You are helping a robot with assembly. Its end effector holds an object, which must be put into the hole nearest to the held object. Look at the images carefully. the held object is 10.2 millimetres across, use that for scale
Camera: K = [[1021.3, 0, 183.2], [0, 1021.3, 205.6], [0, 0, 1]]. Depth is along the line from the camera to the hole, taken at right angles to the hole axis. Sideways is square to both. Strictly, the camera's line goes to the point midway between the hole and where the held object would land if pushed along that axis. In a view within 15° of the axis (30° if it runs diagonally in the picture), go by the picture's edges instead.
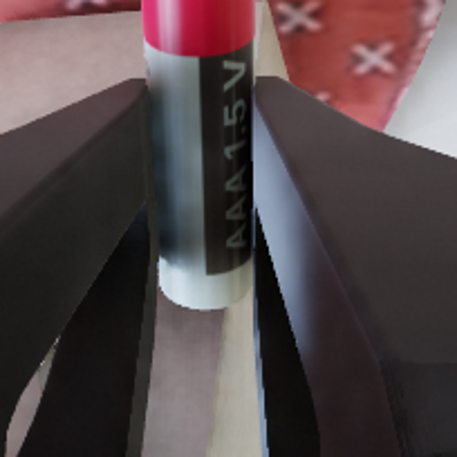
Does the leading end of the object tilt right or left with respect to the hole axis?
left
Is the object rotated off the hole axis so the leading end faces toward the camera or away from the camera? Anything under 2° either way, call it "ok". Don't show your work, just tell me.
toward
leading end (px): [207, 282]
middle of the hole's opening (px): [84, 372]
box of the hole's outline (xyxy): [38, 328, 130, 418]
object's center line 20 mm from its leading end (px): [202, 122]
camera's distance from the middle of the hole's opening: 12.0 cm
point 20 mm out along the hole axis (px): [17, 292]
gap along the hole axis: 8.7 mm
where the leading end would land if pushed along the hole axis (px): [225, 317]
